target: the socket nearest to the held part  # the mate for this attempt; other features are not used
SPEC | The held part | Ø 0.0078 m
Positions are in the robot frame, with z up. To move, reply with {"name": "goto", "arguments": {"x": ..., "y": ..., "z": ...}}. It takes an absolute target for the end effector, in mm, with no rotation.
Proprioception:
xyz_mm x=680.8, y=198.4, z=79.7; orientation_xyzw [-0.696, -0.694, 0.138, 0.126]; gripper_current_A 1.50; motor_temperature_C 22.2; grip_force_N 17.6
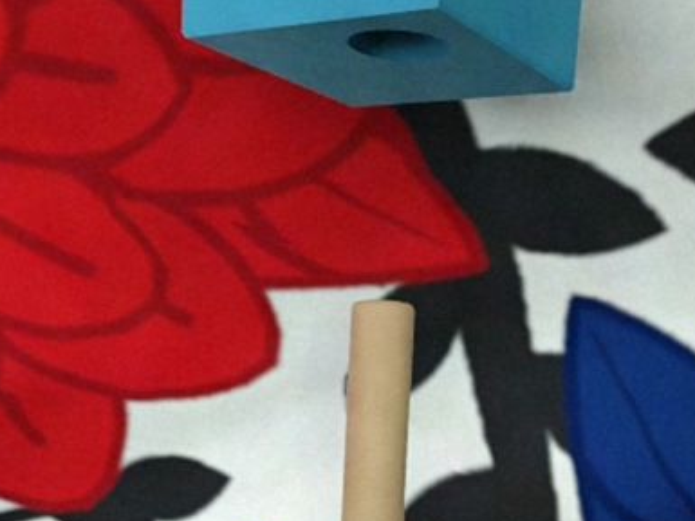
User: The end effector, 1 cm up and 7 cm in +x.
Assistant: {"name": "goto", "arguments": {"x": 750.8, "y": 198.4, "z": 89.7}}
